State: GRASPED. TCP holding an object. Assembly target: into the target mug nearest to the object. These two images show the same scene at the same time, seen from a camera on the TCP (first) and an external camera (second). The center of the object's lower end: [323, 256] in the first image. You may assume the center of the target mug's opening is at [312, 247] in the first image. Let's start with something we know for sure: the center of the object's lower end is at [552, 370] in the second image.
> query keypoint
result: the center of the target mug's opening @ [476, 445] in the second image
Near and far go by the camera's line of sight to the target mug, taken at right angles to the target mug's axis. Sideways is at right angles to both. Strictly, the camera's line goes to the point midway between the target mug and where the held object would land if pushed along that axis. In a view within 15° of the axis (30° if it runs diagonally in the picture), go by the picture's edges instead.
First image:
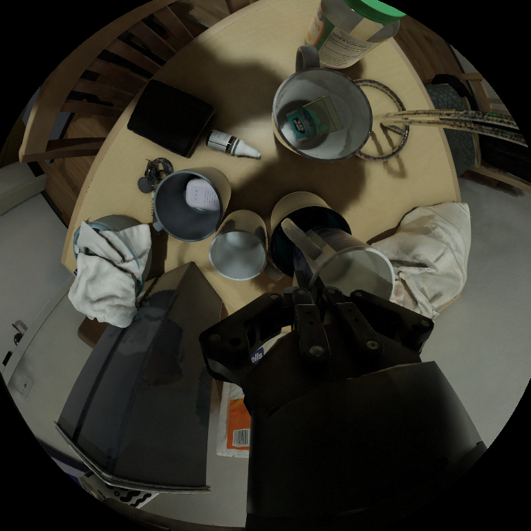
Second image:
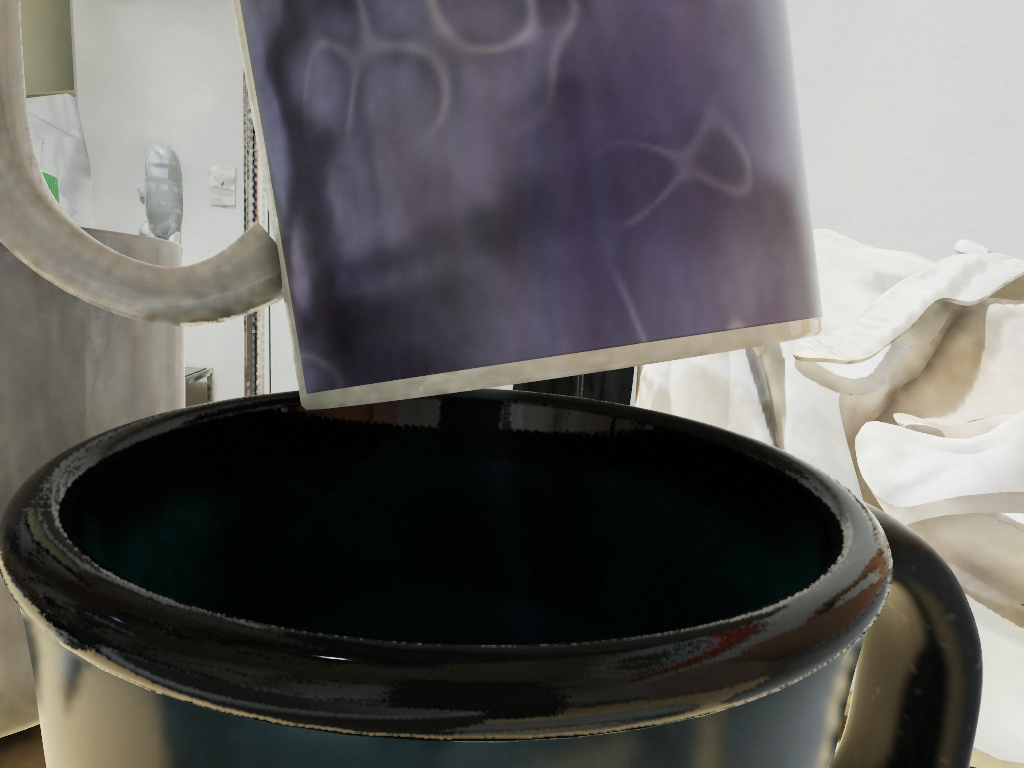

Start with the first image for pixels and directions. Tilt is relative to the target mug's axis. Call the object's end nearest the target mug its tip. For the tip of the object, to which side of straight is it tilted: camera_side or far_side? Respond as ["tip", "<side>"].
["tip", "far_side"]
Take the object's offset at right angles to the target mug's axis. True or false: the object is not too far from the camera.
False
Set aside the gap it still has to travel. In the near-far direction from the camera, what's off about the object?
It's too far from the camera.
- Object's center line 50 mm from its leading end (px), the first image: [337, 272]
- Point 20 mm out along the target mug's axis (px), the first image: [316, 256]
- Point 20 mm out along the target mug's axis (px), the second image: [483, 307]
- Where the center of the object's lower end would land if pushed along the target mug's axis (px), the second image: [548, 436]
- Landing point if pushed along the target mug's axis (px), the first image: [321, 251]
